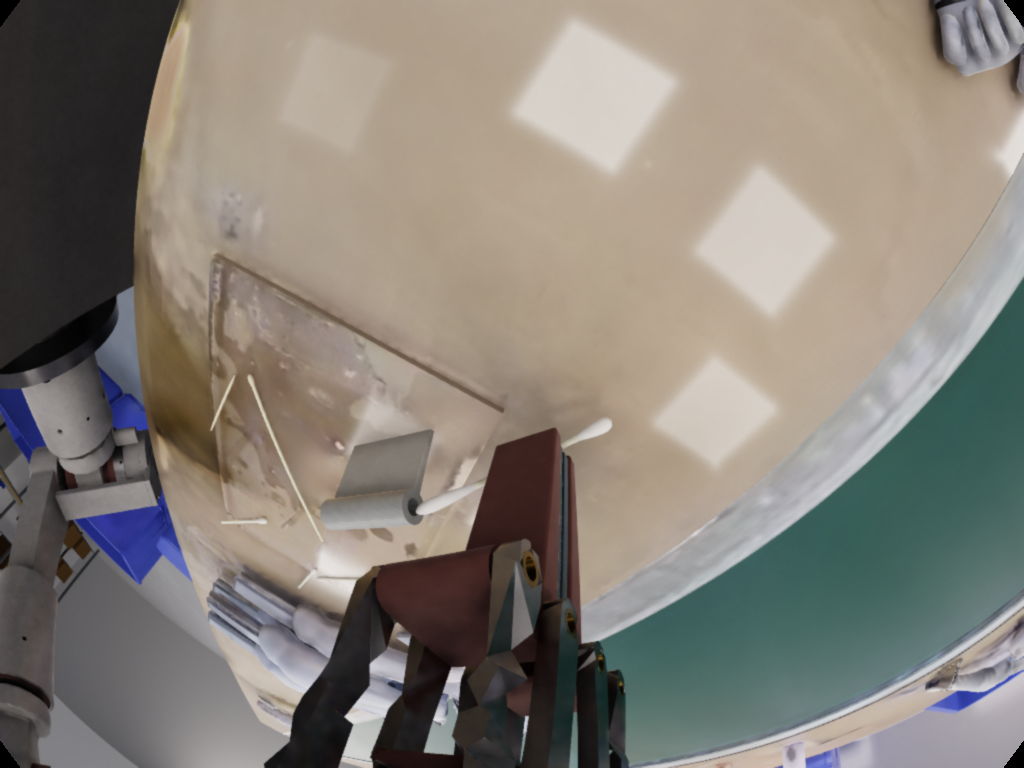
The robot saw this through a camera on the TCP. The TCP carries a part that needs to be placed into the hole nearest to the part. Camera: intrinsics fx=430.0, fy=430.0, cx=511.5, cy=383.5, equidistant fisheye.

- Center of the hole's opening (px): (413, 507)
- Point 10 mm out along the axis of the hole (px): (437, 504)
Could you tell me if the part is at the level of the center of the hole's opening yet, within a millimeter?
Yes
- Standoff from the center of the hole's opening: 0 mm
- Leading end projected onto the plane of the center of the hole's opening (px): (415, 512)
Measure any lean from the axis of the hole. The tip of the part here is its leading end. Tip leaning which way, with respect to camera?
Toward the camera.
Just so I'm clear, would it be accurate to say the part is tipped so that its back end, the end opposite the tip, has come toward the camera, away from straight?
No
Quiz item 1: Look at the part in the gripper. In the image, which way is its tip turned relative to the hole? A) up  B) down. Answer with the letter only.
B
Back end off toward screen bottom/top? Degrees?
Toward screen top, 16°
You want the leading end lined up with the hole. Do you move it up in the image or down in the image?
Up
